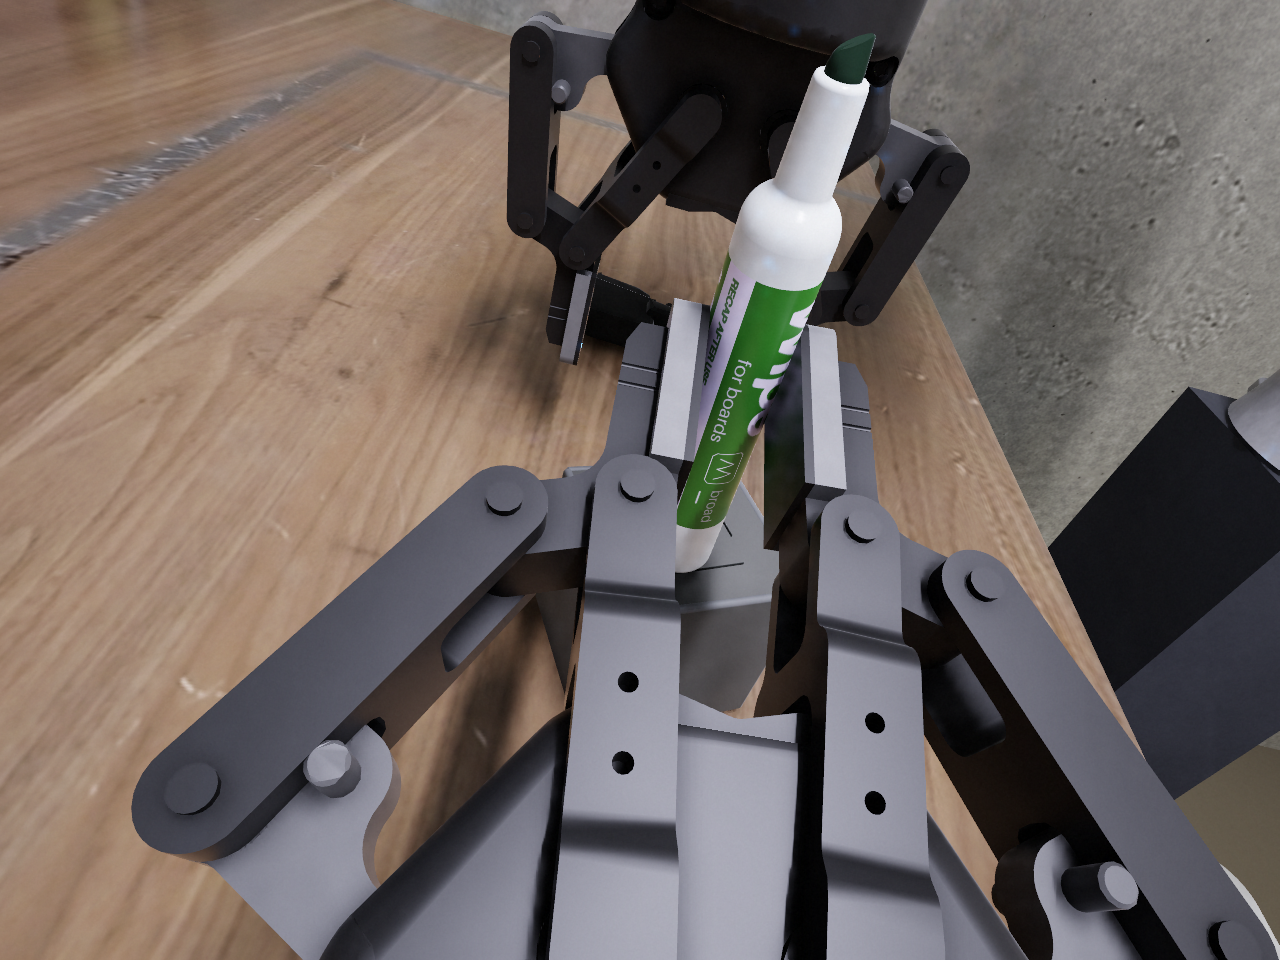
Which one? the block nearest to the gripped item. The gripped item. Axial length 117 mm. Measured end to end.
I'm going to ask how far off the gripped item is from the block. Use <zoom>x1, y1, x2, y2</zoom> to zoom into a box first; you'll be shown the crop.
<zoom>420, 310, 940, 830</zoom>
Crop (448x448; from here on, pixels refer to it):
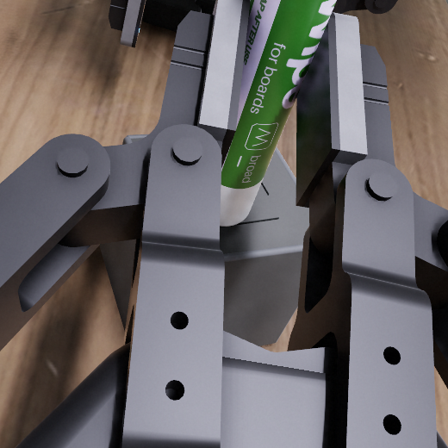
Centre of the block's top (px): [226, 187]
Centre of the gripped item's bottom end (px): [220, 200]
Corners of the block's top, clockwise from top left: [122, 134], [266, 128], [338, 245], [173, 267]
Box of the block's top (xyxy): [122, 128, 338, 267]
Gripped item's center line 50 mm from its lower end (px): [264, 76]
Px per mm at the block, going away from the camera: 2.1
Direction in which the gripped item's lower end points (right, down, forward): [-0.17, 0.63, 0.76]
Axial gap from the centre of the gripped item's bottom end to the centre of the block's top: 6 mm
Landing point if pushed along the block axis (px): [214, 215]
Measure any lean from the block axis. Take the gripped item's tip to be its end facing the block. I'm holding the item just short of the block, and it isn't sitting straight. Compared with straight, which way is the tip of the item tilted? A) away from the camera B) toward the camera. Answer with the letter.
A
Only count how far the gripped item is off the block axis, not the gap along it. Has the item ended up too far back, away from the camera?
No
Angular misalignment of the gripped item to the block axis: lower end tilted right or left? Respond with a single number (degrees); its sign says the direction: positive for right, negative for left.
1
